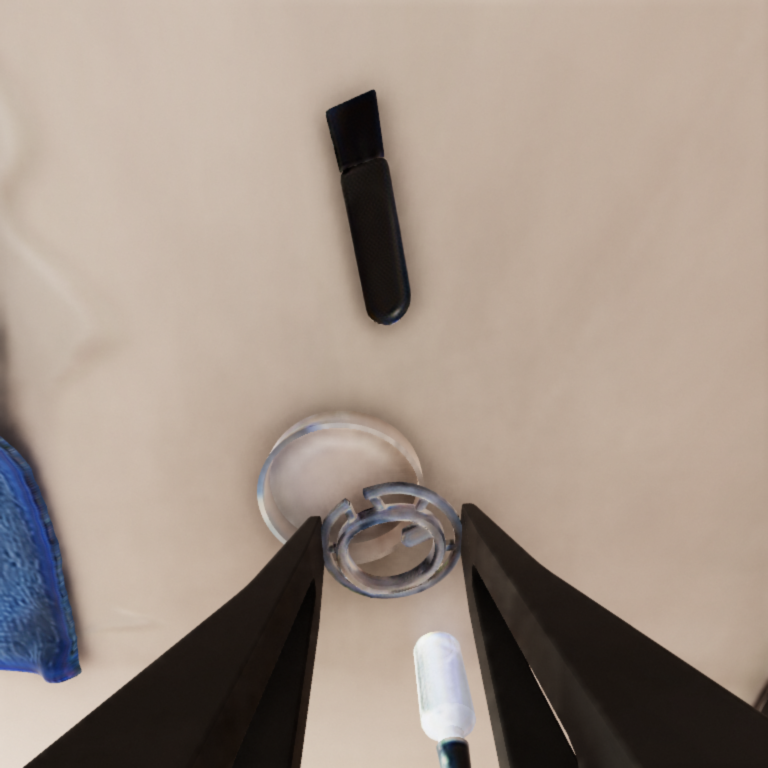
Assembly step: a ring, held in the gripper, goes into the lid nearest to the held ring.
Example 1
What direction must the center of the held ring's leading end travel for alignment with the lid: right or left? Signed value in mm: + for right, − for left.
-14

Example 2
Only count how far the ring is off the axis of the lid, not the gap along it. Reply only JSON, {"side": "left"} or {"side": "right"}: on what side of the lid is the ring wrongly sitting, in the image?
{"side": "right"}

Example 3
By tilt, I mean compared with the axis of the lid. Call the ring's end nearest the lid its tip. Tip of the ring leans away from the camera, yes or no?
No

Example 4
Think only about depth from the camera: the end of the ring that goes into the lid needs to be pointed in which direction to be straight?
Away from the camera

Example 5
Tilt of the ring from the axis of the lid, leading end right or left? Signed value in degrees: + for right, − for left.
-1

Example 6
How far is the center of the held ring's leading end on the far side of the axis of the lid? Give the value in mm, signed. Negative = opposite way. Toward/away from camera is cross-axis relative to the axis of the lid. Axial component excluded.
6
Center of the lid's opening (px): [341, 498]
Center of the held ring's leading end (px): [388, 540]
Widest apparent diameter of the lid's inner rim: 158 px
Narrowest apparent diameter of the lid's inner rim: 131 px
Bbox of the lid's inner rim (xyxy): [262, 427, 420, 561]
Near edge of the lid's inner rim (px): [344, 427]
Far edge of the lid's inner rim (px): [339, 561]
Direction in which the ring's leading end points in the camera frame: [-0.01, -0.41, 0.91]
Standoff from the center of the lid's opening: 9 mm
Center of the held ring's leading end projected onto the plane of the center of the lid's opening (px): [388, 519]
